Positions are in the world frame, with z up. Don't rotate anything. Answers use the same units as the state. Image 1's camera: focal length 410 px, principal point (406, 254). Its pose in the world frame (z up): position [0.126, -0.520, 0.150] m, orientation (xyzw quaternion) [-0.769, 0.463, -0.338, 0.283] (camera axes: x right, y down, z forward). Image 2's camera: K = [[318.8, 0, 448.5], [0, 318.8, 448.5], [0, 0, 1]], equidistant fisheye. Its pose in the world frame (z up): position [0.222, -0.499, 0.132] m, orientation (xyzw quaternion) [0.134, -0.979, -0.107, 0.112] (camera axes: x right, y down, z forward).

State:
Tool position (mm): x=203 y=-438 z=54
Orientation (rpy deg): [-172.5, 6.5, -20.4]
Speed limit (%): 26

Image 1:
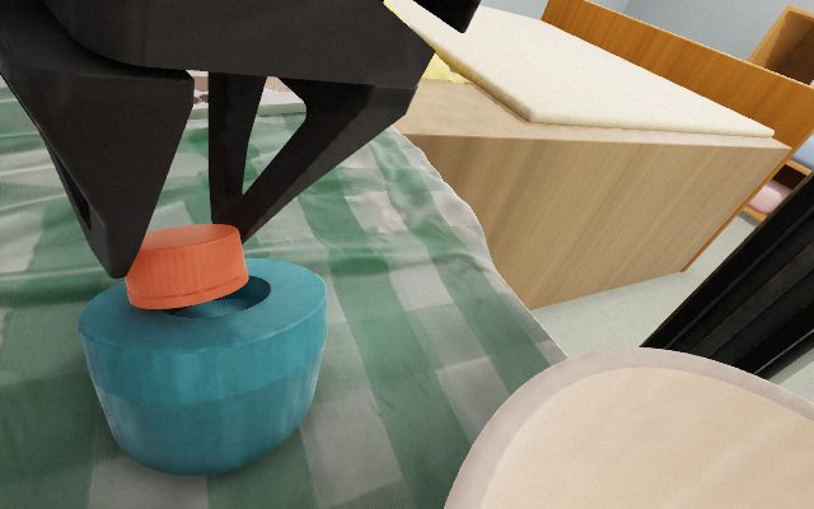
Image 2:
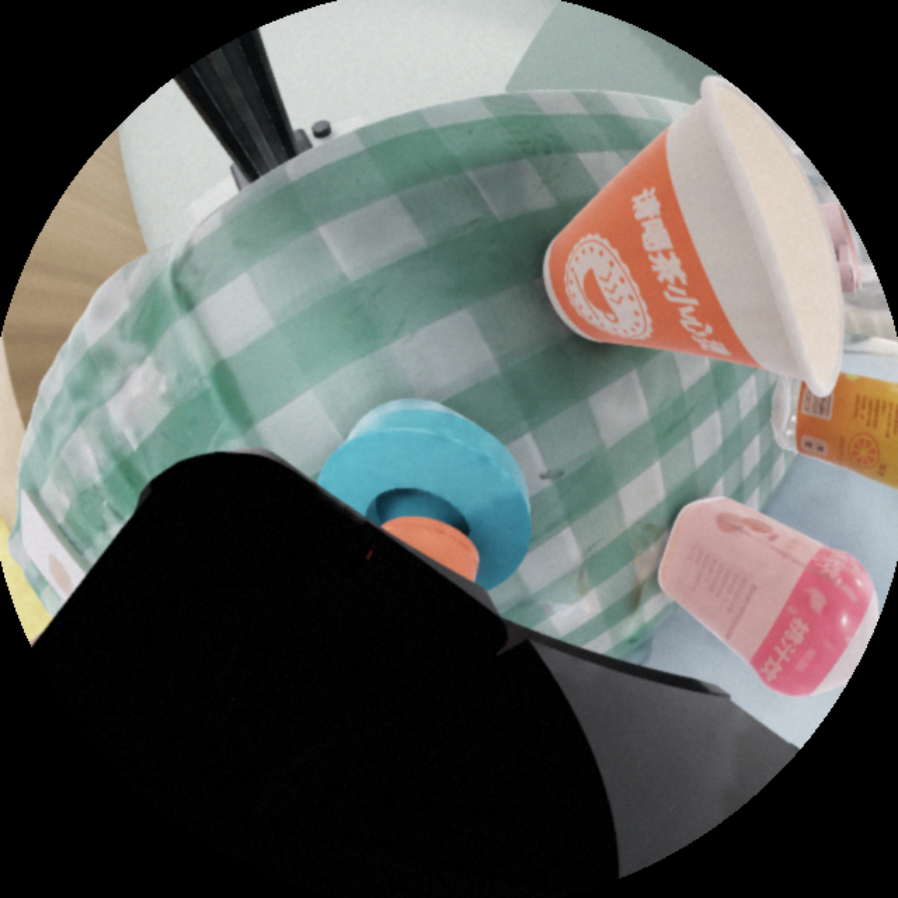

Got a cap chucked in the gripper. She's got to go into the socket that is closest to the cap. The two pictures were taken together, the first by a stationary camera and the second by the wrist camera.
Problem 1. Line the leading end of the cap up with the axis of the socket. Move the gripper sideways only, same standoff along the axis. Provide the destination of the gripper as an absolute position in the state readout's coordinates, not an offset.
x=208 y=-442 z=54
